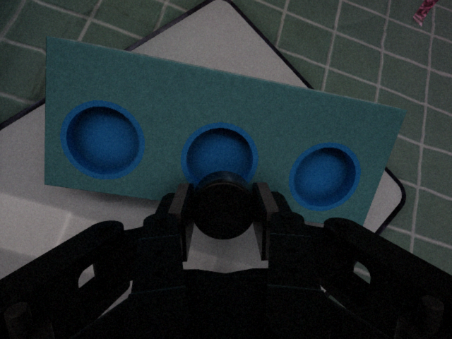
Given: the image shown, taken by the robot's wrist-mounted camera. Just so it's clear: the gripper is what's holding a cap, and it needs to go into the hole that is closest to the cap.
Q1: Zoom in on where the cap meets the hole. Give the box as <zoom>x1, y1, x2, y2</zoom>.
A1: <zoom>90, 70, 330, 310</zoom>
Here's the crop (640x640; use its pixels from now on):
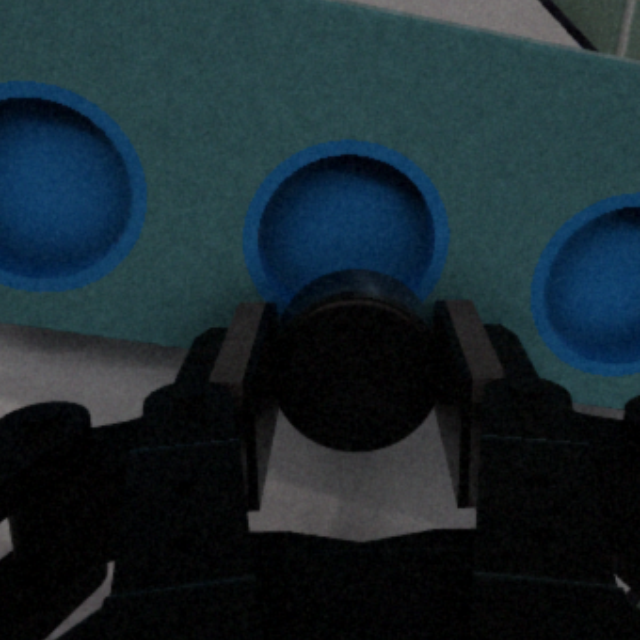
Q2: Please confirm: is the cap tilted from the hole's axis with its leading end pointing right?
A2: Yes
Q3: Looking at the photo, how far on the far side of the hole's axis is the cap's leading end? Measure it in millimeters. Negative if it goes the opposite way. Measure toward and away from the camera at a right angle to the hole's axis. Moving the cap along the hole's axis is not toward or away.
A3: 19
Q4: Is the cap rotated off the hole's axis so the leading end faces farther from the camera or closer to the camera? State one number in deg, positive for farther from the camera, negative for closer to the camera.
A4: 6
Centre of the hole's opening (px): (347,242)
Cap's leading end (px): (355,345)
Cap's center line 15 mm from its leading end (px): (356,374)
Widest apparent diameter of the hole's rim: 178 px
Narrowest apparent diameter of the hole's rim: 168 px
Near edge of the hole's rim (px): (330,156)
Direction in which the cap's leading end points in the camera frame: [-0.03, -0.25, 0.97]
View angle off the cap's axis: 20 degrees
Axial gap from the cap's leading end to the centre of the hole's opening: 4 mm
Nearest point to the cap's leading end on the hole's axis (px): (348,249)
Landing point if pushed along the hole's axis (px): (353,336)
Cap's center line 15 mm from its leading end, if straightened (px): (362,381)
